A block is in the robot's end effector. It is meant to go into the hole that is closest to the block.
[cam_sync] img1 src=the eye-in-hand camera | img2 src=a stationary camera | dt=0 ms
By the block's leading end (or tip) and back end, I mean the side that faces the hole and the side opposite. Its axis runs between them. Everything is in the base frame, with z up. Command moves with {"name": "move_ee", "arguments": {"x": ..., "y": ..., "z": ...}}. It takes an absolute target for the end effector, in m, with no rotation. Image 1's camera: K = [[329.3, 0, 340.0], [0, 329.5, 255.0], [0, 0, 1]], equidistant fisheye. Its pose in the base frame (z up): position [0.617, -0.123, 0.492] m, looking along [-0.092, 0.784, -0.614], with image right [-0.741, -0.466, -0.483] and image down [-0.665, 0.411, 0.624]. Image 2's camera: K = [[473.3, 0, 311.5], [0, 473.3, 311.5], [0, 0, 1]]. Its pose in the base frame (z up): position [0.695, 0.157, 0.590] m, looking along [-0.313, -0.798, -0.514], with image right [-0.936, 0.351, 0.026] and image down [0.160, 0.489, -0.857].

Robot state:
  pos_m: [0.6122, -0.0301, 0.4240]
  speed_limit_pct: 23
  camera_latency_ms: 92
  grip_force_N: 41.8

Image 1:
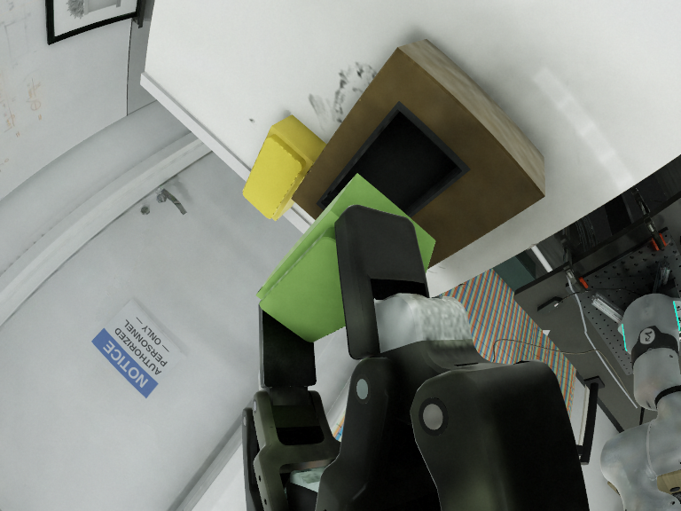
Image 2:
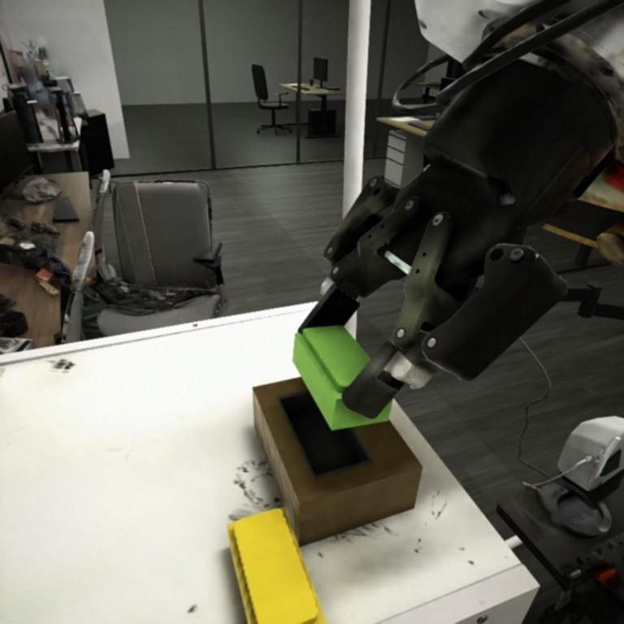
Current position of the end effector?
[0.6122, -0.0301, 0.4240]
